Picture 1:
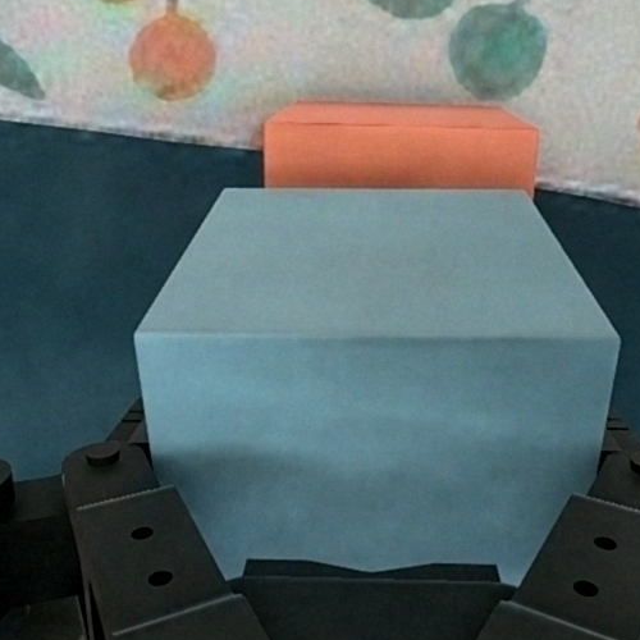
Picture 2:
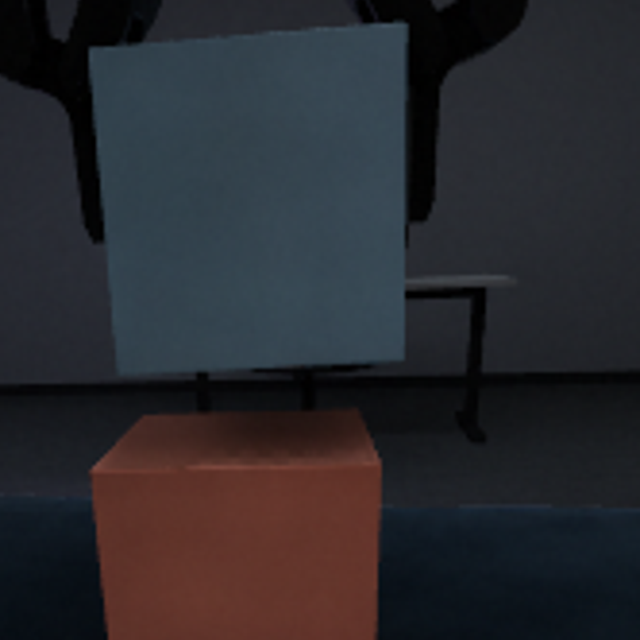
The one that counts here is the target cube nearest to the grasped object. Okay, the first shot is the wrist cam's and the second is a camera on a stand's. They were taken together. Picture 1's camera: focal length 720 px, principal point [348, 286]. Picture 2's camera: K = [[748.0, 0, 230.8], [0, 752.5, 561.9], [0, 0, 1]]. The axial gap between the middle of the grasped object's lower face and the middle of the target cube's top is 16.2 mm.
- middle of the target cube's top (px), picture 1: [395, 258]
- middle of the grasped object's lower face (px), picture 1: [371, 322]
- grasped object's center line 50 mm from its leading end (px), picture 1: [371, 448]
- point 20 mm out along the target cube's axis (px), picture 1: [396, 281]
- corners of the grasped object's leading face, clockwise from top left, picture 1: [223, 186], [525, 188], [498, 438], [243, 433]
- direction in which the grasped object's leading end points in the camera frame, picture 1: [0.03, -0.43, 0.90]
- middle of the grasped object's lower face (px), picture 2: [262, 368]
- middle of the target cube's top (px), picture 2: [242, 434]
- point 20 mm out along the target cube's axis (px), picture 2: [239, 360]
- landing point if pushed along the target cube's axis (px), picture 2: [264, 425]
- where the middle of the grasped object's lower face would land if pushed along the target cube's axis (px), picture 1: [372, 300]
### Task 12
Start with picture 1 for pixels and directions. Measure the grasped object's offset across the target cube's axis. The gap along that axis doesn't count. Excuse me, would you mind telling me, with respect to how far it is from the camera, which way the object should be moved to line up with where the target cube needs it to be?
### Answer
Nearer the camera
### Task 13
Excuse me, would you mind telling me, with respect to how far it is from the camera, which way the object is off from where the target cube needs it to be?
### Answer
Too far from the camera
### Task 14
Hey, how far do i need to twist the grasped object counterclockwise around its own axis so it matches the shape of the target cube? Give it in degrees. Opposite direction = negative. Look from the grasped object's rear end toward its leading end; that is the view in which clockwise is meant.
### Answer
-1
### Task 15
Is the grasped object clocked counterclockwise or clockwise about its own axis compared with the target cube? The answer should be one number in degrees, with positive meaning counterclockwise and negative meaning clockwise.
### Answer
1
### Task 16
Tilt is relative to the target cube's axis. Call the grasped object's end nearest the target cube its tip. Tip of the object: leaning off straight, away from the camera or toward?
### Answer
Toward
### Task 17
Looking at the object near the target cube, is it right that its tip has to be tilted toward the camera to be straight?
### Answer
No
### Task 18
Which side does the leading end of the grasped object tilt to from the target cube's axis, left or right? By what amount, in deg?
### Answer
left, 1°
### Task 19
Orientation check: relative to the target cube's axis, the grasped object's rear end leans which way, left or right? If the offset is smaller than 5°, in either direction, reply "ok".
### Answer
ok
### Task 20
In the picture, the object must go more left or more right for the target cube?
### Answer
More right
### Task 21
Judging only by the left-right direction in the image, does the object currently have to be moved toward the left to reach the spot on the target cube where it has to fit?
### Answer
No
